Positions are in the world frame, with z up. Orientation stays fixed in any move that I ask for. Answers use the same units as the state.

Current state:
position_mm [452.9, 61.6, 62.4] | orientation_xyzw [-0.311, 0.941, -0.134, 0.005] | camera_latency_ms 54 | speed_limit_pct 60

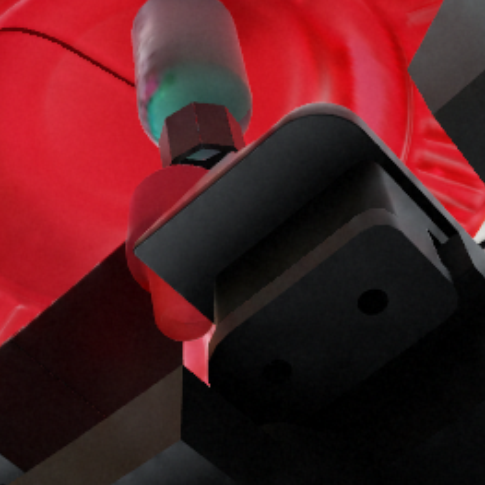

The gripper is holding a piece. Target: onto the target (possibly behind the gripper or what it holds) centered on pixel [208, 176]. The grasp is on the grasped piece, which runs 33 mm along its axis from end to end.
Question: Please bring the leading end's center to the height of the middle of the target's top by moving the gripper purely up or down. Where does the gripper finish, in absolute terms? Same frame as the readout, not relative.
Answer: [452.9, 61.6, 56.4]

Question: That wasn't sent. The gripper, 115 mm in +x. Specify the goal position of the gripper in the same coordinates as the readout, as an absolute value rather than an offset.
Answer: [567.9, 61.6, 62.4]
